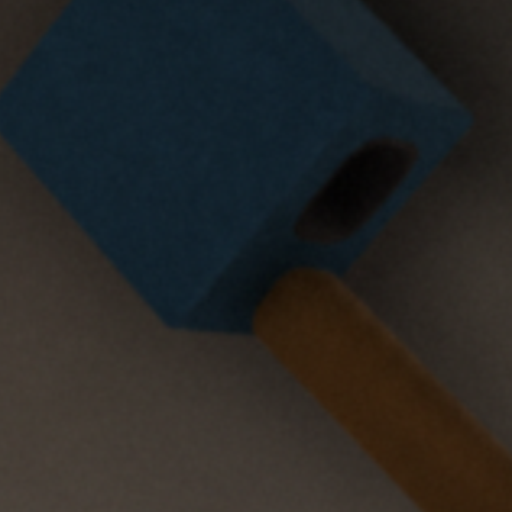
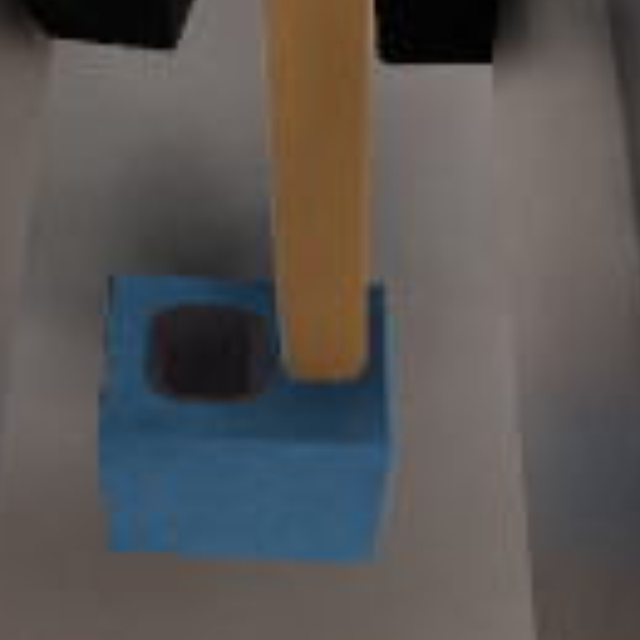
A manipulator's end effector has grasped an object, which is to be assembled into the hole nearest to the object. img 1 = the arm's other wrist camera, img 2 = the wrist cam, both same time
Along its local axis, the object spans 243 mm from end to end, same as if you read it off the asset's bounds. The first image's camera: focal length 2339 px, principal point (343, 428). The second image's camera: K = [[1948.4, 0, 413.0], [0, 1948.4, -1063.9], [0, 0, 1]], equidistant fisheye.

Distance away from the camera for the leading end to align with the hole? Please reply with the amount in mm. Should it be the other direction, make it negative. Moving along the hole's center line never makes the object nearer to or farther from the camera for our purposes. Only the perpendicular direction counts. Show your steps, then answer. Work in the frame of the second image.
The second image: leading end at (323, 351), hole at (206, 353)
The first image: leading end at (287, 297), hole at (356, 191)
Let g be the gap along the axis, d the offset away from the second image's camera, and s the offset to the right in the second image
s ≈ 9.7 mm
In the second image it looks 0.5 mm out along the axis: 0.52 g + 0.86 d - 0.05 s = 0.5
In the first image it looks 2.3 mm out along the axis: 0.91 g + 0.4 d + 0.1 s = 2.3
Solving: g = 1.3 mm, d = 0.4 mm
Answer: -0.4
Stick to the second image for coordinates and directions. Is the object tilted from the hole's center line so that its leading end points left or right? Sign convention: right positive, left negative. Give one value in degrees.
3
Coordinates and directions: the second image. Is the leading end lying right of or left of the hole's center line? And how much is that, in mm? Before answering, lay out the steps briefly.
Leading end at (323, 351), hole at (206, 353)
Gap along the axis ≈ 1.3 mm
Pushed straight in, it lands at (323, 358)
Its miss has a component of 117.1 px right
Scale that way ≈ 12.08 px/mm
Offset = 117.1 / 12.08 = 9.7 mm
Answer: right, 9.7 mm
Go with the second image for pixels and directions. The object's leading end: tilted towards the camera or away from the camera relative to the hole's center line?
away
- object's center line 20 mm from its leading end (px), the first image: (456, 472)
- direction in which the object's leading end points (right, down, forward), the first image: [-0.62, -0.66, 0.43]
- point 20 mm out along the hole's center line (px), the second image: (208, 227)
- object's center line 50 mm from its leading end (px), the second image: (314, 19)
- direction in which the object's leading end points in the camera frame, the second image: [-0.02, 0.93, 0.37]
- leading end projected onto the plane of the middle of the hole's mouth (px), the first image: (276, 285)
